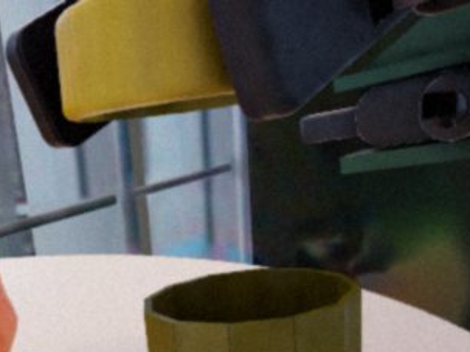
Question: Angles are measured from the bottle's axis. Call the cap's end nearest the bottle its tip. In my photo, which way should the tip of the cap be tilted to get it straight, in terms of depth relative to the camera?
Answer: Away from the camera
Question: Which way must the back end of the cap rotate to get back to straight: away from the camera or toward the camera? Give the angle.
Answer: Toward the camera, 4°
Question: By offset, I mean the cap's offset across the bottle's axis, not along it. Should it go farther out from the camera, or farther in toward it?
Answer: Farther in toward the camera, 4 mm.
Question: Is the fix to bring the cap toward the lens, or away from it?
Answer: Toward the lens, 4 mm.
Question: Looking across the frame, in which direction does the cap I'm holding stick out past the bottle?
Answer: To the left.
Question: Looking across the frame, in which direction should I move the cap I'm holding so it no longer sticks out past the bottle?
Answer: To the right.
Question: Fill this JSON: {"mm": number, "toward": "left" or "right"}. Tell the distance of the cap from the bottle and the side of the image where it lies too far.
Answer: {"mm": 7, "toward": "left"}
